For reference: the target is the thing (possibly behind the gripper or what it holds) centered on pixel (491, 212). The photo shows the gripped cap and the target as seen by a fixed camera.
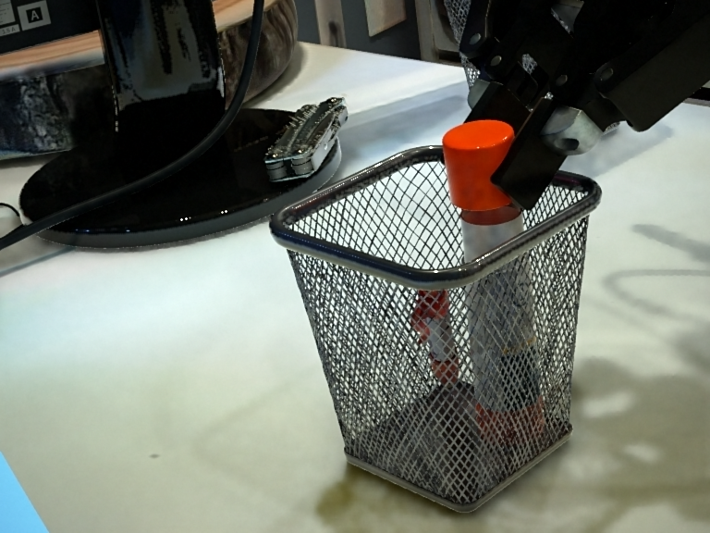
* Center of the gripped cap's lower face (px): (485, 194)
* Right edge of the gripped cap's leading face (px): (521, 190)
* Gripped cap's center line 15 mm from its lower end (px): (480, 158)
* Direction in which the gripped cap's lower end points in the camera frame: [0.17, 0.87, 0.46]
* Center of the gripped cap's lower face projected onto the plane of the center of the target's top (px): (487, 211)
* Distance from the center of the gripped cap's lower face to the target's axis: 2 mm
